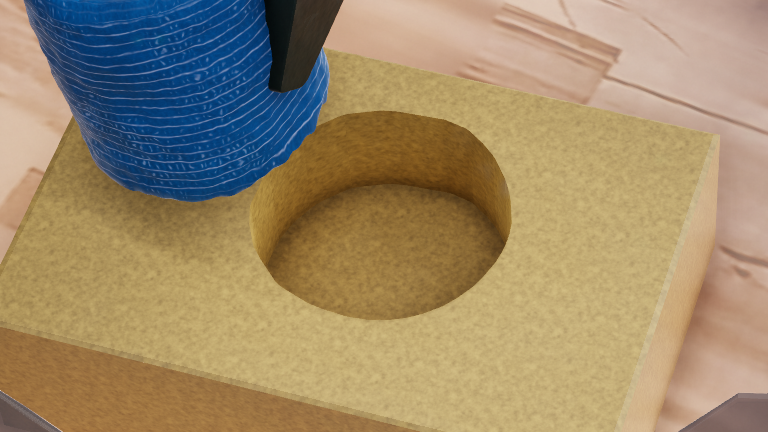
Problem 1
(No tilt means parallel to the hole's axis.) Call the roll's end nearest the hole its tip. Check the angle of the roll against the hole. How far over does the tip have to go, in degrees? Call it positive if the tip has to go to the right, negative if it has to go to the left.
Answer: -8°

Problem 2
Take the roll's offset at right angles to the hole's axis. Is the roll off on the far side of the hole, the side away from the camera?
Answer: Yes

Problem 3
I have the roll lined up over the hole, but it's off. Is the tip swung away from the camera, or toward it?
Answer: Toward the camera.

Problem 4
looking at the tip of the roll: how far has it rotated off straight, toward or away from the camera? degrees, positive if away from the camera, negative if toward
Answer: -7°

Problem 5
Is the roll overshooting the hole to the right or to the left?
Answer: left

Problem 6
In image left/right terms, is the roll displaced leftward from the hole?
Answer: Yes
